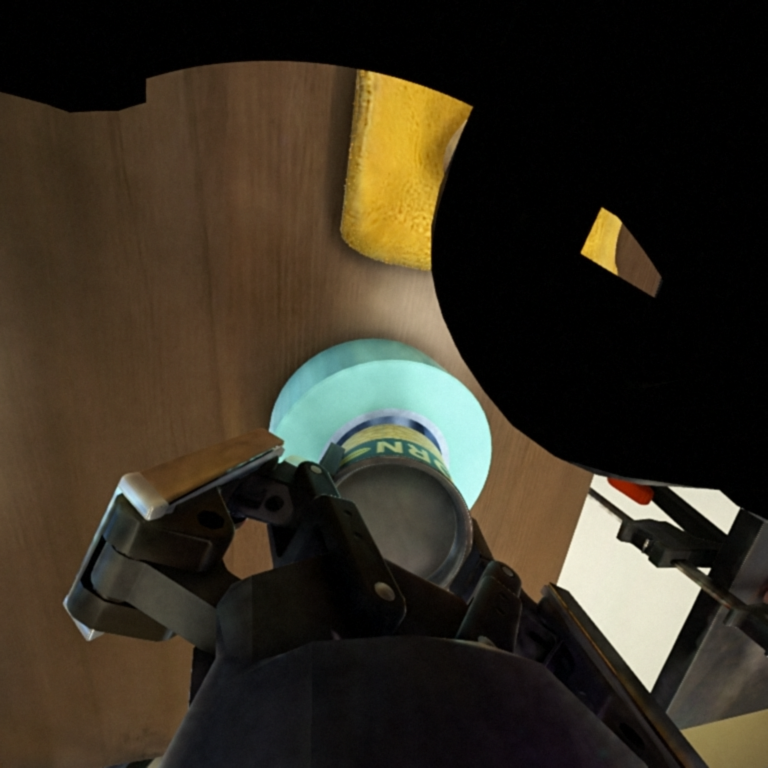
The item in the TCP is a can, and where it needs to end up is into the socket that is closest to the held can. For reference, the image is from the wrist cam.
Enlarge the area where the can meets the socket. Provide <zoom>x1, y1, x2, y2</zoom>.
<zoom>240, 370, 510, 640</zoom>
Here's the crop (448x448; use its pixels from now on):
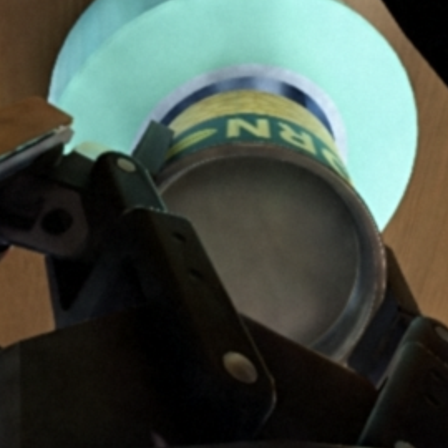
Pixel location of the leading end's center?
(246, 185)
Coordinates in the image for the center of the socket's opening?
(241, 168)
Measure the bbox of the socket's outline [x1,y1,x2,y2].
[139, 76, 335, 251]
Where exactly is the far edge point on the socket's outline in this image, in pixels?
(271, 241)
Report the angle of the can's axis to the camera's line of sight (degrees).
22 deg
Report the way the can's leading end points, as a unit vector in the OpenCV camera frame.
[0.01, -0.14, 0.99]
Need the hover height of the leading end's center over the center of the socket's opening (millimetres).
9.7 mm
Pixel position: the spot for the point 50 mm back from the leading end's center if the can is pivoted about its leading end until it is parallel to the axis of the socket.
(292, 297)
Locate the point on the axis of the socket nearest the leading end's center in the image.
(247, 184)
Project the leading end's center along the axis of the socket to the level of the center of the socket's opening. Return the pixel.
(239, 168)
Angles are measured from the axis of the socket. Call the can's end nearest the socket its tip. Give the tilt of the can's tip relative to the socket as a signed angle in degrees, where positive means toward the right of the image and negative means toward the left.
+8°
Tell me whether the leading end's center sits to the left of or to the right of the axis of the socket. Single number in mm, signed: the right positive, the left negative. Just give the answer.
-0.5
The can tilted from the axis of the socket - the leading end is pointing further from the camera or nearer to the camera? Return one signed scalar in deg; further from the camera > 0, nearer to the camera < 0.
+16
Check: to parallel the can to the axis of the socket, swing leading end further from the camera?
No
